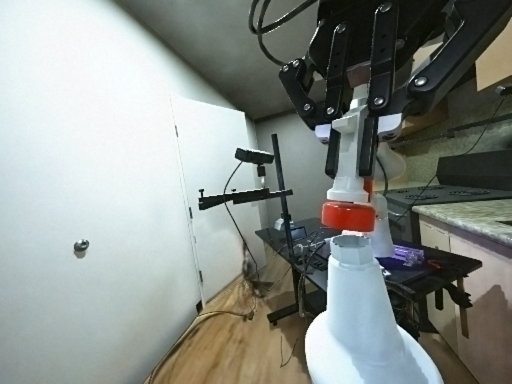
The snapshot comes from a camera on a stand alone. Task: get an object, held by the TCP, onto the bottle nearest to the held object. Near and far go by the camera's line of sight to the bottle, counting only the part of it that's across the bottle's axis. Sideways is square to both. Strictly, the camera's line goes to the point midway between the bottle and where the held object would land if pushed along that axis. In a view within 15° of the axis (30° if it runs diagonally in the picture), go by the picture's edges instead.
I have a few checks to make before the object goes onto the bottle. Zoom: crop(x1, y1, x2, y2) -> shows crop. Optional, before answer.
crop(300, 110, 480, 290)
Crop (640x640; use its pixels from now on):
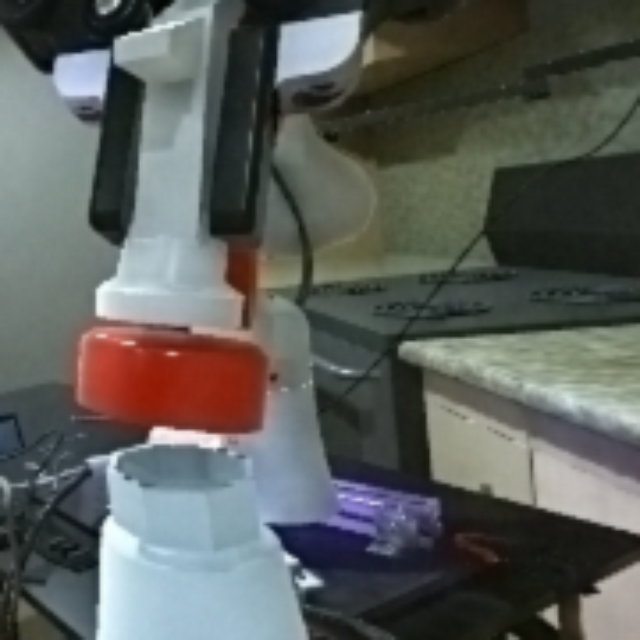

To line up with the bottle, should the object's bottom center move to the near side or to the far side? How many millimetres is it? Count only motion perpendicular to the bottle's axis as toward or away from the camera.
Far side, 1 mm

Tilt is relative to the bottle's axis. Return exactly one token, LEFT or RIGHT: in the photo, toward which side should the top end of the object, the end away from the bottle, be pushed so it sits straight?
LEFT

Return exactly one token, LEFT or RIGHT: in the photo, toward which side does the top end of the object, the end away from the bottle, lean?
RIGHT

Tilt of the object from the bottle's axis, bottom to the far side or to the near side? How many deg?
Near side, 6 degrees

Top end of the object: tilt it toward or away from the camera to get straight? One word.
toward

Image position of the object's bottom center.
[164, 410]

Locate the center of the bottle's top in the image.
[177, 464]

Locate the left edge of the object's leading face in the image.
[77, 398]

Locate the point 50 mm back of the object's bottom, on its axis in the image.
[185, 160]

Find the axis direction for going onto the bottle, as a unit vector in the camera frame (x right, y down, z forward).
[0.15, 0.99, 0.06]

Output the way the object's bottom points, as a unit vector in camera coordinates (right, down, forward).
[-0.06, 1.00, 0.05]

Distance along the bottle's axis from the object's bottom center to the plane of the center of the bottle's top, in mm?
12 mm

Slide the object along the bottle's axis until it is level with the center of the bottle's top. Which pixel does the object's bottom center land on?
[170, 466]

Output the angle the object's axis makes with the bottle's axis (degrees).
12 degrees
